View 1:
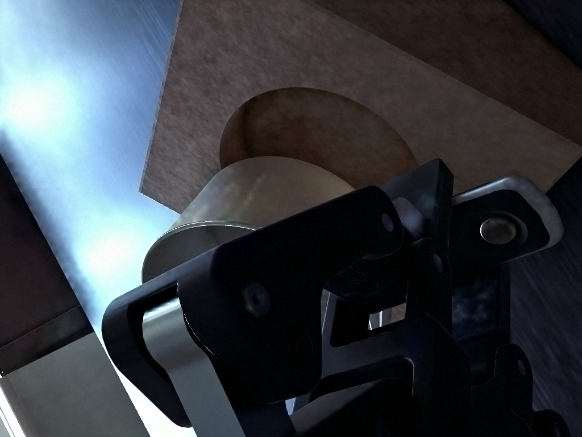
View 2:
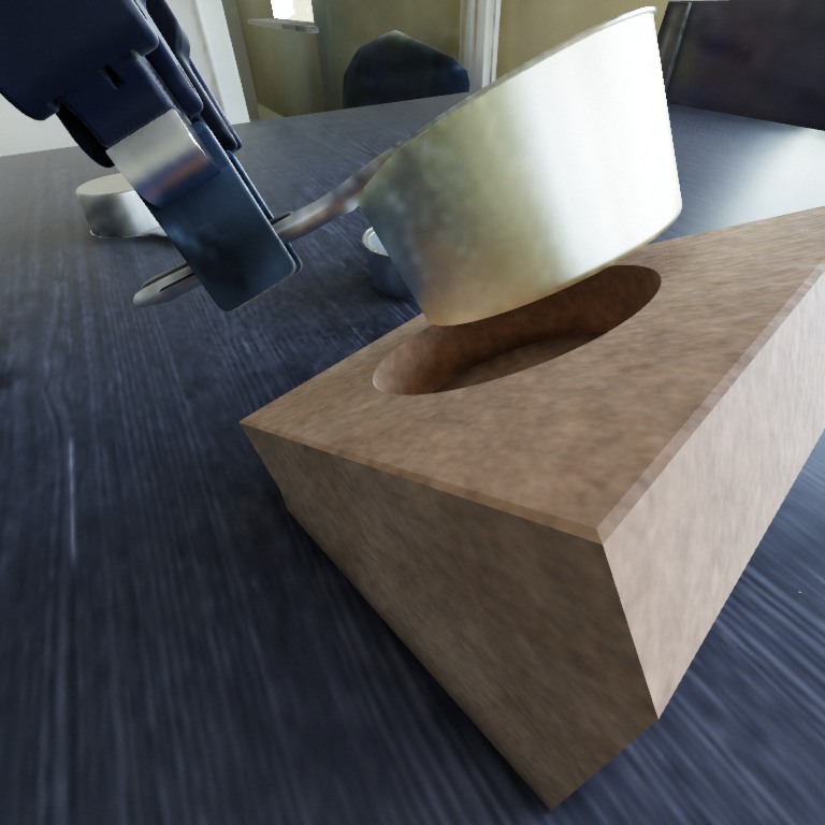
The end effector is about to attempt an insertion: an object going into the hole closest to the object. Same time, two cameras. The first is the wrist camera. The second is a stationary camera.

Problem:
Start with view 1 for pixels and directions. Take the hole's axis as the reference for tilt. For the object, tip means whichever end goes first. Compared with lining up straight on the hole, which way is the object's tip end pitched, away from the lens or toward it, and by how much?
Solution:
Away from the lens, 3°
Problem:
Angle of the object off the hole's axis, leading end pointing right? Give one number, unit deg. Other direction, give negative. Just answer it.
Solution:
-3
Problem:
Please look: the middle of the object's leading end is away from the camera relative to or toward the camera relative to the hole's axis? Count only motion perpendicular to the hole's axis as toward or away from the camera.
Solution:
Away
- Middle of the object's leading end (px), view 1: [291, 234]
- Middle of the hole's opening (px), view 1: [317, 183]
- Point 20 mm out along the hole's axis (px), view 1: [299, 216]
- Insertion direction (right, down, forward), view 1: [0.36, -0.64, 0.68]
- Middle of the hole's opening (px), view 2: [502, 323]
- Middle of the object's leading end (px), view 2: [542, 267]
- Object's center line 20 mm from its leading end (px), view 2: [518, 204]
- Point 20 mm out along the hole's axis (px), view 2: [479, 257]
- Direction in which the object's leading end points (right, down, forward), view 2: [0.45, 0.83, 0.33]
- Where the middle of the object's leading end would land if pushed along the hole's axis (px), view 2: [549, 291]
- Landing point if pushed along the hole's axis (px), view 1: [297, 222]
